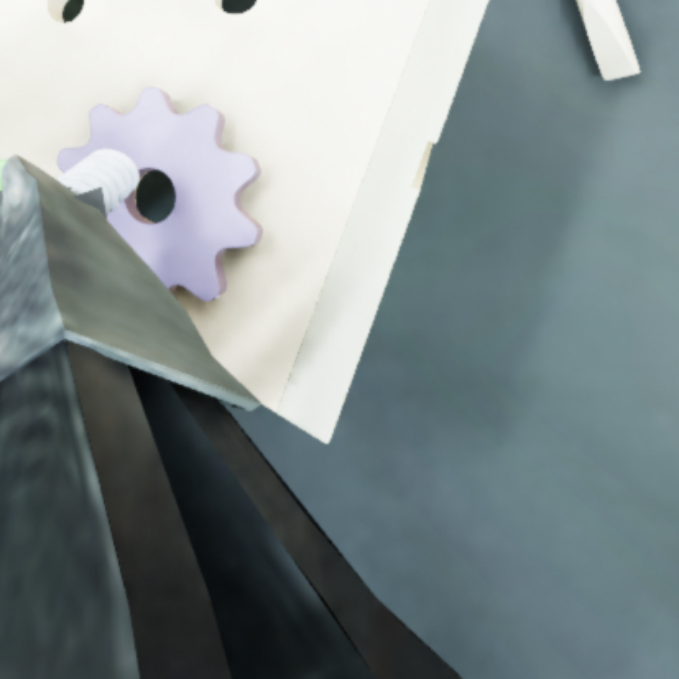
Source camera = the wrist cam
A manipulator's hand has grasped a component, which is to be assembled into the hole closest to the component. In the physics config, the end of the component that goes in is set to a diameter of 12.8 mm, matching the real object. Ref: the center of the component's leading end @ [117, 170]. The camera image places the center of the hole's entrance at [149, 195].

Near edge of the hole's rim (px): [175, 198]
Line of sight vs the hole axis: 17 deg
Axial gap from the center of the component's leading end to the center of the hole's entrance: 19 mm
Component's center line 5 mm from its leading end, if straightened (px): [109, 169]
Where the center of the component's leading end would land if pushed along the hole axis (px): [142, 174]
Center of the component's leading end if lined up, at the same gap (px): [124, 194]

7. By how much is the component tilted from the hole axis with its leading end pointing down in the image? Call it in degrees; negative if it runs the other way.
-21

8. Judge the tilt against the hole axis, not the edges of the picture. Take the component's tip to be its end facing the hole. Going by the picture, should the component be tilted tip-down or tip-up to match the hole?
tip-down
